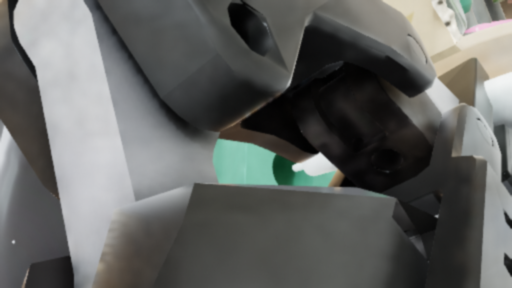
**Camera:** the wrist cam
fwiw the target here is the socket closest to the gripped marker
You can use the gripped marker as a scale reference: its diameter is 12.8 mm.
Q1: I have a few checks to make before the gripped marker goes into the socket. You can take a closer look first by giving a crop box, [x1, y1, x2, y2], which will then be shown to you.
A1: [240, 120, 360, 240]
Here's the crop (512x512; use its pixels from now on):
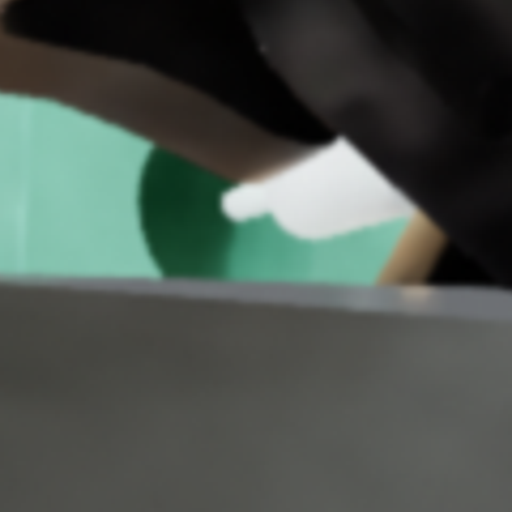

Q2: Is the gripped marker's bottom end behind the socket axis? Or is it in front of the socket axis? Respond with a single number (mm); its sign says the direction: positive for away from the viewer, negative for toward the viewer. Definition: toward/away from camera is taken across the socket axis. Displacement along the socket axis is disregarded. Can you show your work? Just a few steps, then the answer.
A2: Leading end at (229, 207), socket at (228, 217)
Gap along the axis ≈ 5.4 mm
Pushed straight in, it lands at (189, 224)
Its miss has a component of 39.0 px toward the viewer
Scale that way ≈ 10.05 px/mm
Offset = 39.0 / 10.05 = 3.9 mm
Answer: -3.9

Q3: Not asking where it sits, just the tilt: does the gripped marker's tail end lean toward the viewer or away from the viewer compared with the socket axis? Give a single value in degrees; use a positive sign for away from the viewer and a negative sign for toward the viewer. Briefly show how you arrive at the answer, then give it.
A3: If it were straight, the gripped marker would be seen about 39° from end-on
It's seen about 36° from end-on
Its tail end leans 39 - 36 = 3° toward the viewer, so its leading end points away from the viewer
Answer: -3

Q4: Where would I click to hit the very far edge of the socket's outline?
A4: (303, 184)

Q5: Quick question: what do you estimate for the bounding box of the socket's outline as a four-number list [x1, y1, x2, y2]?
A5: [137, 114, 315, 322]

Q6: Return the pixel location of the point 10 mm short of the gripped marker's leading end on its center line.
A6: (306, 183)

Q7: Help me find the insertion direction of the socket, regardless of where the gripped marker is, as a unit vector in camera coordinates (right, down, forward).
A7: [-0.52, 0.28, 0.80]

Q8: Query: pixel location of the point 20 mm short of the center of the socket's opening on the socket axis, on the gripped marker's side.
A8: (386, 148)

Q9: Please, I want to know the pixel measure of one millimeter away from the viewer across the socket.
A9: 9.9

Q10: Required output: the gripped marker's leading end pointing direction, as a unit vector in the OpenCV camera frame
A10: [-0.51, 0.21, 0.83]

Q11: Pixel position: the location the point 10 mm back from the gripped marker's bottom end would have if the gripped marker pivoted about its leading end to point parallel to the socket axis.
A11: (307, 173)

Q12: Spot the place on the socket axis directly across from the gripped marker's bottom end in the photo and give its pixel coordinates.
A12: (268, 199)
